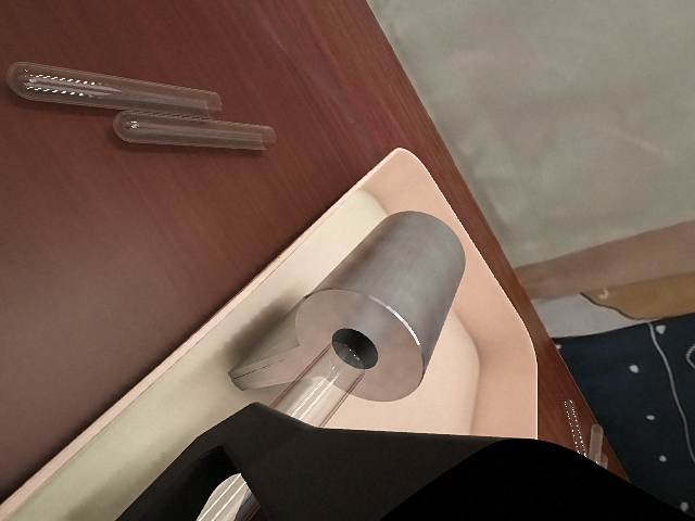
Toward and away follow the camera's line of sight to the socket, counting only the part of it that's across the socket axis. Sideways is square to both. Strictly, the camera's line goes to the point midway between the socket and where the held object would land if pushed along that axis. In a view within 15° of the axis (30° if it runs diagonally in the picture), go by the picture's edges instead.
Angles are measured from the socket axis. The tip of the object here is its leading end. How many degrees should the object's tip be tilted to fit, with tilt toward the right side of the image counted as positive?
-7°
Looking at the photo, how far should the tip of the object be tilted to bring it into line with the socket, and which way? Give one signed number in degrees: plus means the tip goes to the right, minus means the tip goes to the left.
-7°
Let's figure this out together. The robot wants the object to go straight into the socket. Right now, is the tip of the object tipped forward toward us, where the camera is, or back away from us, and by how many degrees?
Forward toward us, 5 degrees.
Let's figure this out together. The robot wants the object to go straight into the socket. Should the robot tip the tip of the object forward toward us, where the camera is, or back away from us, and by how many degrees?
Back away from us, 5 degrees.
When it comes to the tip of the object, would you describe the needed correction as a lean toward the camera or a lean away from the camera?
Away
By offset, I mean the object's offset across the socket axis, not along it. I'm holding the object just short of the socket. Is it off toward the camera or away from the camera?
It's off away from the camera.
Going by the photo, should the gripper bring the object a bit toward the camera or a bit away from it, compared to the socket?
A bit toward the camera, 2 mm.
